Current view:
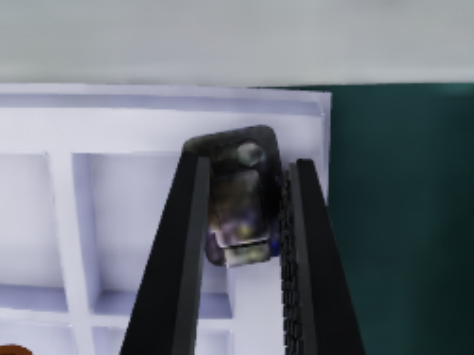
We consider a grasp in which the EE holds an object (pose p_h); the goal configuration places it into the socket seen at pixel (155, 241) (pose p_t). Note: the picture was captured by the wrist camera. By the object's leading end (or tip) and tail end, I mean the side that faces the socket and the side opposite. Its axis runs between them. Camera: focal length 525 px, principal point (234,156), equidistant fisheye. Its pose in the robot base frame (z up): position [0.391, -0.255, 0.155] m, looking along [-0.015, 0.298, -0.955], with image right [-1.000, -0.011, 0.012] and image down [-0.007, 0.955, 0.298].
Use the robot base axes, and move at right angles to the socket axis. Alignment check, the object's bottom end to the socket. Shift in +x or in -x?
+x

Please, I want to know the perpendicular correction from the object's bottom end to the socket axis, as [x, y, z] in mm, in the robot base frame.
[24.8, 15.2, 0.0]

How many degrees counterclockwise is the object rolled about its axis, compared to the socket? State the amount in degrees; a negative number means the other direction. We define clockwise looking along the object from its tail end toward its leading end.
12

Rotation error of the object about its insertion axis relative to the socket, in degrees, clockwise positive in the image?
-12

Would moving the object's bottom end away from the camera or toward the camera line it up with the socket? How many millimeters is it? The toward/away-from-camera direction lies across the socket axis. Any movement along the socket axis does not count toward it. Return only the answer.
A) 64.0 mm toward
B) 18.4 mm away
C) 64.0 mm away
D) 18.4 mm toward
B

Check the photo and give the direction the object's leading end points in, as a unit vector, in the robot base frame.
[-0.01, 0.02, -1.00]

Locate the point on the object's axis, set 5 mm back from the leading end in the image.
(240,204)

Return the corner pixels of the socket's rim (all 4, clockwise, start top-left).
(70,152), (236,153), (234,319), (89,314)

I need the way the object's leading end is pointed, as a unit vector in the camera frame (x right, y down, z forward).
[0.00, -0.28, 0.96]

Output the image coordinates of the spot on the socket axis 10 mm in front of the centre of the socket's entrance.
(151,257)

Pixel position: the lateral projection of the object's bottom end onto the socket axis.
(154,244)

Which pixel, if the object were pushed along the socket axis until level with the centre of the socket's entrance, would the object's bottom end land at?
(239,195)
